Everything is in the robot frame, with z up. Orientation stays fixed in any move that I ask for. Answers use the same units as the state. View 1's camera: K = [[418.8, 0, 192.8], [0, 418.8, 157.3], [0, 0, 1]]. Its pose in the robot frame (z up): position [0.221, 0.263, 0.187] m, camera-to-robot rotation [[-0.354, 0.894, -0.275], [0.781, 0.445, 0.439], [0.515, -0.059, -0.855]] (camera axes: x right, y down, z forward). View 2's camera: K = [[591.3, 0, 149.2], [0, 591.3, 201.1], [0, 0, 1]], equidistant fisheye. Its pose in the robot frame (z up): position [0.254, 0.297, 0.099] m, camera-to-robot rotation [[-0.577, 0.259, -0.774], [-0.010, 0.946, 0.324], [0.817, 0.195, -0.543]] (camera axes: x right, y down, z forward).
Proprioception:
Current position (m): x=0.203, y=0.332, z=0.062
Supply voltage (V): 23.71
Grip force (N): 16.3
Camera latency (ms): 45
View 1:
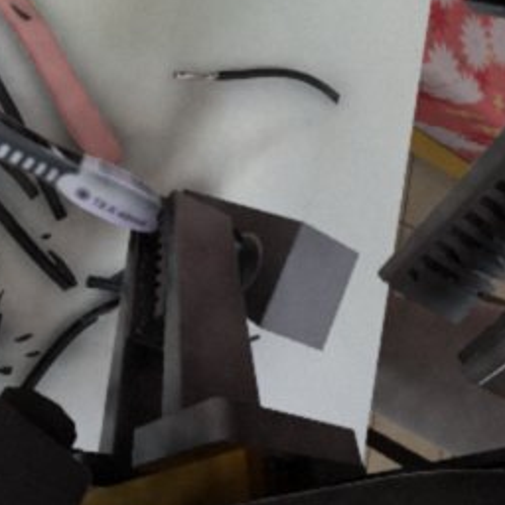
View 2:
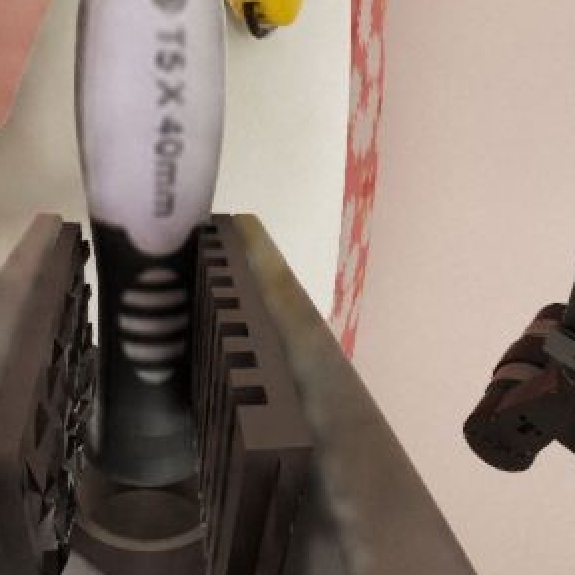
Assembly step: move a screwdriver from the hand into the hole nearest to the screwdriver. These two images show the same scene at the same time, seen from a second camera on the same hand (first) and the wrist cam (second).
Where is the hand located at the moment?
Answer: x=0.203, y=0.332, z=0.062
